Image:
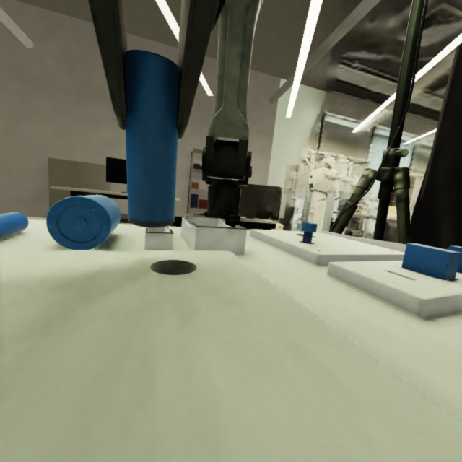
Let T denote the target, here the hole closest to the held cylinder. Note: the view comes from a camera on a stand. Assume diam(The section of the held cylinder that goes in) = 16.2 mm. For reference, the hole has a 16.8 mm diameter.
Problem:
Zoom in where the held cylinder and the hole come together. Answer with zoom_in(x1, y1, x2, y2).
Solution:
zoom_in(0, 50, 270, 320)
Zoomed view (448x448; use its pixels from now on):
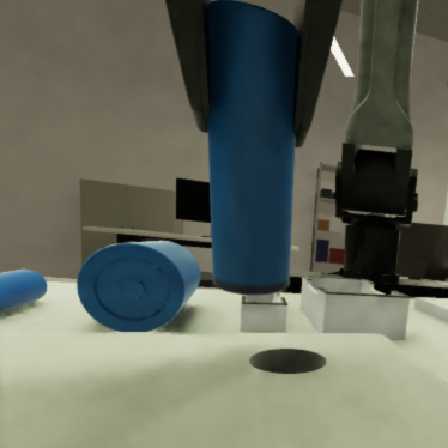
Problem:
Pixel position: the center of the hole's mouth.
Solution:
(289, 359)
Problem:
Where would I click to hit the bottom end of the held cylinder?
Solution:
(252, 284)
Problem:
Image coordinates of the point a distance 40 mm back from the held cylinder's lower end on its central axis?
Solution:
(254, 83)
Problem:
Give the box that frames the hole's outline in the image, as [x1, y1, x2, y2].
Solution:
[249, 348, 326, 373]
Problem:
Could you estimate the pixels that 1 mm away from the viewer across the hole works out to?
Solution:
1.5
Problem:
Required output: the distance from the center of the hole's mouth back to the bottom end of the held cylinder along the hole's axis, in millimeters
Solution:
16.0 mm
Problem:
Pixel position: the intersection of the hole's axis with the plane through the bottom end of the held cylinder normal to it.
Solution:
(293, 289)
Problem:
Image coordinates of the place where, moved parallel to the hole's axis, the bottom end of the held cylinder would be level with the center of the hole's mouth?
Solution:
(249, 351)
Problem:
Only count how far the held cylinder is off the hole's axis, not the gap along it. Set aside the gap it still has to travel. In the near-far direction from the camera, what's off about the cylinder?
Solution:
It's too far from the camera.
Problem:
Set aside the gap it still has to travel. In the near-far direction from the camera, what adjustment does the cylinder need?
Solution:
Move it nearer the camera.
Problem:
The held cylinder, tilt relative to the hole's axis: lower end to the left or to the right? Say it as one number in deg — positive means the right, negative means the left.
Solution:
1
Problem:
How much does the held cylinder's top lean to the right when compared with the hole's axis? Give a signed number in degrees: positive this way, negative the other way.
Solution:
-1
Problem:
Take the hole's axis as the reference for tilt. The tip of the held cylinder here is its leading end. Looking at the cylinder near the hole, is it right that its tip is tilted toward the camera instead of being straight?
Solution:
No
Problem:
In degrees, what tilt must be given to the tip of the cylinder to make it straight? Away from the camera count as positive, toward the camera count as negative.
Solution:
-10°
